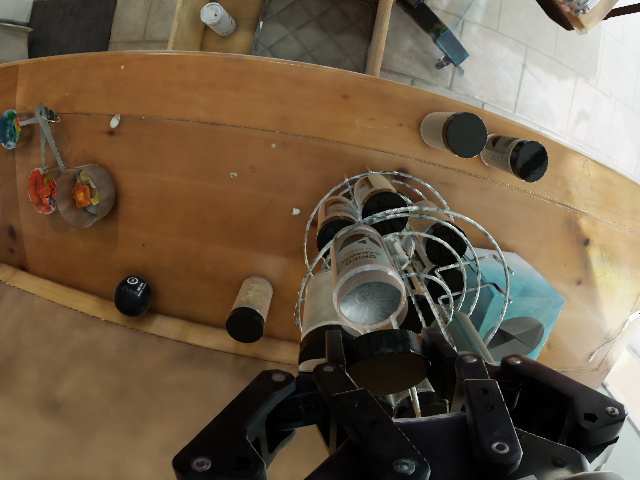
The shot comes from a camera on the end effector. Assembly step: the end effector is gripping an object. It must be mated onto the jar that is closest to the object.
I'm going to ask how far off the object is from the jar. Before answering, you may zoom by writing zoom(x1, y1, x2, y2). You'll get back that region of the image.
zoom(260, 260, 470, 470)
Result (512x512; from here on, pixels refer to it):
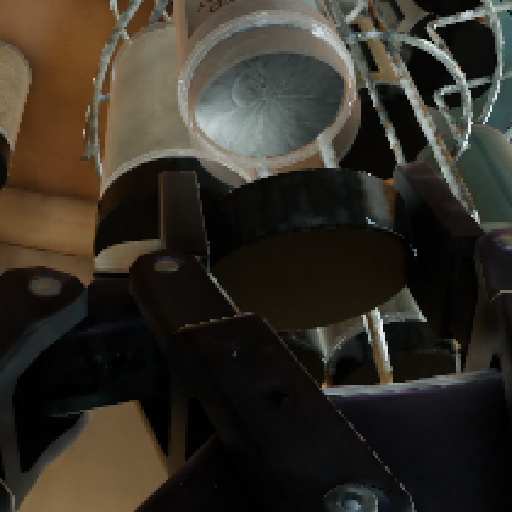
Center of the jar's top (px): (275,124)
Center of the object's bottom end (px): (299,231)
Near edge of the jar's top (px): (258,50)
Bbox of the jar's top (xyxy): [188, 47, 361, 192]
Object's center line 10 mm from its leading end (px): (305,273)
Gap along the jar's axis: 29 mm
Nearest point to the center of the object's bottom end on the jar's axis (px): (294,205)
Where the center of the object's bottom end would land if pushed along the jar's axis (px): (280,149)

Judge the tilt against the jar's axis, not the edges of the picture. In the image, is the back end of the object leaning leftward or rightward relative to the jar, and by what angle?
Leftward, 3°

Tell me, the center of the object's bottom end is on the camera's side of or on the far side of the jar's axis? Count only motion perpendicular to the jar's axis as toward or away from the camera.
Far side

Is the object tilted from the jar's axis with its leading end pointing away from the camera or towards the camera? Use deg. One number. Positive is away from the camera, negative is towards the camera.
-16
